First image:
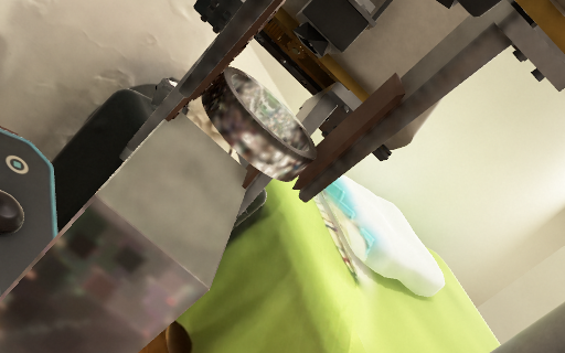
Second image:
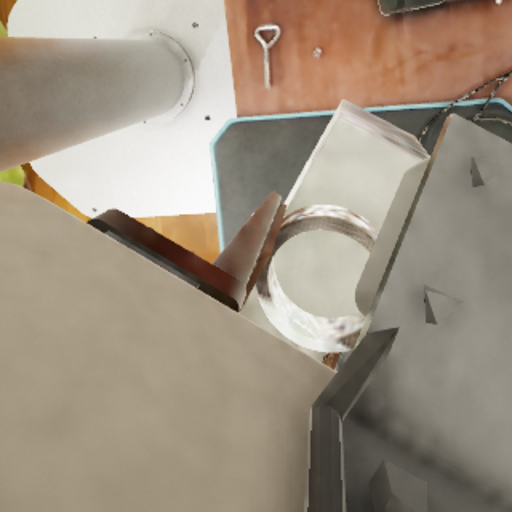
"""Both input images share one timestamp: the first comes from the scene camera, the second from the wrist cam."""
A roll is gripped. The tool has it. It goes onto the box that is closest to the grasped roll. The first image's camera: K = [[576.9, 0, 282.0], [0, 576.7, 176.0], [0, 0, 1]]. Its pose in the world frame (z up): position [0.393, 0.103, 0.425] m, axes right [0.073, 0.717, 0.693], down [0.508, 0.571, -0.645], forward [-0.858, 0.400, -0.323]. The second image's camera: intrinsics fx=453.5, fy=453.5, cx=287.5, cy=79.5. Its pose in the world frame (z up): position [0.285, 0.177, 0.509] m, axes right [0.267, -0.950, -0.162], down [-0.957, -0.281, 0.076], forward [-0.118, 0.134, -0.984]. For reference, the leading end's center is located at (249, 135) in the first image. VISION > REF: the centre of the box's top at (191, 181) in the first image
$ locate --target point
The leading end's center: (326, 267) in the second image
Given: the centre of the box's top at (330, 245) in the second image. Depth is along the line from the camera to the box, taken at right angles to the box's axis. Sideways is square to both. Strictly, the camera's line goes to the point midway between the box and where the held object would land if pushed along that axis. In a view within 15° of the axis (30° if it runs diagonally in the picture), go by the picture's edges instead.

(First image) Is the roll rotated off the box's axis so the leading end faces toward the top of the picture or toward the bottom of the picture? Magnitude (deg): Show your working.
Leading end at (249, 135)
10 mm back along its center line: (268, 115)
If it were straight, that would be at (268, 116)
The difference has a component of 0.5 px toward the top of the picture
At about 2.87 px/mm, that's 0.5 / 2.87 = 0.2 mm
Its rear end leans asin(0.2 / 10) = 1° that way, so its leading end points toward the bottom of the picture
=> 1 degree down
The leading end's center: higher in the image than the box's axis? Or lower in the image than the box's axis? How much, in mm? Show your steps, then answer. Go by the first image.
Leading end at (249, 135), box at (191, 181)
Gap along the axis ≈ 31.3 mm
Pushed straight on, it lands at (192, 191)
Its miss has a component of 8.0 px toward the bottom of the picture
Scale that way ≈ 2.67 px/mm
Offset = 8.0 / 2.67 = 3.0 mm
=> 3.0 mm lower
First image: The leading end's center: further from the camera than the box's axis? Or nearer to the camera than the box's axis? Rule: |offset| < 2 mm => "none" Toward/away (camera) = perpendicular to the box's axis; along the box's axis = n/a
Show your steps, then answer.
The first image: leading end at (249, 135), box at (191, 181)
The second image: leading end at (326, 267), box at (330, 245)
Let g be the gap along the axis, d the offset away from the first image's camera, and s the offset downward in the first image
s ≈ 3.0 mm
In the first image it looks 25.8 mm out along the axis: 0.9 g + 0.43 d = 25.8
In the second image it looks 7.3 mm out along the axis: 0.42 g + 0.81 d - 0.41 s = 7.3
Solving: g = 31.4 mm, d = -5.8 mm
=> Nearer
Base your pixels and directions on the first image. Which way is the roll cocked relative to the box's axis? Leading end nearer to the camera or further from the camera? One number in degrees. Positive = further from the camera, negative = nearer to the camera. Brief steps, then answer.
Leading end at (249, 135)
10 mm back along its center line: (268, 115)
If it were straight, that would be at (268, 116)
The difference has a component of 0.1 px further from the camera
At about 0.77 px/mm, that's 0.1 / 0.77 = 0.1 mm
Its rear end leans asin(0.1 / 10) = 1° that way, so its leading end points nearer to the camera
=> -1
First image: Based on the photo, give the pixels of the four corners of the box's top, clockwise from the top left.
(176, 104), (252, 174), (213, 291), (94, 191)
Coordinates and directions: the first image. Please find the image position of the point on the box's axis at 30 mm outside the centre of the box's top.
(244, 128)
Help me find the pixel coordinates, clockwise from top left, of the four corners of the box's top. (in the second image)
(336, 114), (443, 173), (325, 369), (228, 310)
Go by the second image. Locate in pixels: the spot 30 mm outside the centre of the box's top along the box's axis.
(324, 283)
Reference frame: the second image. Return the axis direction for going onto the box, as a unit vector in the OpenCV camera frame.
[0.16, -0.08, 0.98]
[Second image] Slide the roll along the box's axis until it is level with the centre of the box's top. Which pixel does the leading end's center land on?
(332, 230)
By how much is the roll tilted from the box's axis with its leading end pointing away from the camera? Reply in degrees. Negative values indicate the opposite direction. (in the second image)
-1
